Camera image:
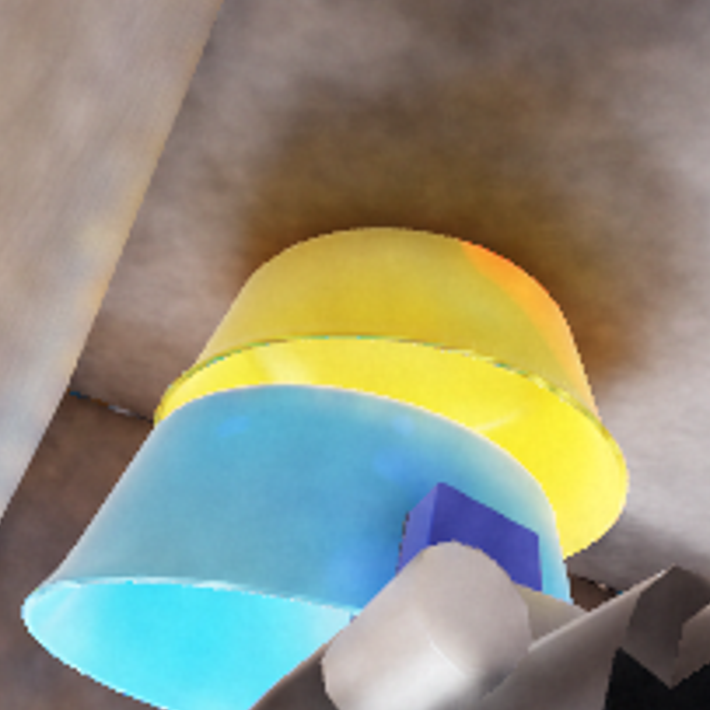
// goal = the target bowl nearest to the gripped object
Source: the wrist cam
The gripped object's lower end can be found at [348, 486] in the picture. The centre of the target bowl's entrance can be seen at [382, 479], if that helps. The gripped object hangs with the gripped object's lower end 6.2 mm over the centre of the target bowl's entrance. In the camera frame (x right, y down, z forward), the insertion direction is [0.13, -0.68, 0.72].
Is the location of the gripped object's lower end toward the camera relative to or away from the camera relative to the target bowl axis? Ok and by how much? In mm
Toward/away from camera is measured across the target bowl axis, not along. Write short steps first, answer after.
Leading end at [348, 486], target bowl at [382, 479]
Gap along the axis ≈ 6.2 mm
Pushed straight in, it lands at [352, 463]
Its miss has a component of 11.4 px toward the camera
Scale that way ≈ 2.04 px/mm
Offset = 11.4 / 2.04 = 5.6 mm
Final answer: 5.6 mm toward

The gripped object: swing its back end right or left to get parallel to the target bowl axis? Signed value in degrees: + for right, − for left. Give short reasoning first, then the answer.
Leading end at [348, 486]
30 mm back along its center line: [322, 617]
If it were straight, that would be at [329, 615]
The difference has a component of 6.6 px left
At about 4.66 px/mm, that's 6.6 / 4.66 = 1.4 mm
Its back end leans asin(1.4 / 30) = 3° that way, so its leading end points right
Final answer: 3

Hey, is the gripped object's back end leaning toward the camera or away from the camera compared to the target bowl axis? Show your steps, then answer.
Leading end at [348, 486]
30 mm back along its center line: [322, 617]
If it were straight, that would be at [329, 615]
The difference has a component of 3.1 px away from the camera
At about 1.76 px/mm, that's 3.1 / 1.76 = 1.8 mm
Its back end leans asin(1.8 / 30) = 3° that way, so its leading end points toward the camera
Final answer: away

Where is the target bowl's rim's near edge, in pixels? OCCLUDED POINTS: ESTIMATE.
[405, 339]

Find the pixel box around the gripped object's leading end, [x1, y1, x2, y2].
[163, 378, 545, 566]

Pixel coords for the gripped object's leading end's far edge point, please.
[342, 557]

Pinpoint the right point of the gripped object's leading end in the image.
[540, 524]

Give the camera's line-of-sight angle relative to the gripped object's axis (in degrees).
65

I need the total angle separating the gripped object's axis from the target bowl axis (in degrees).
4
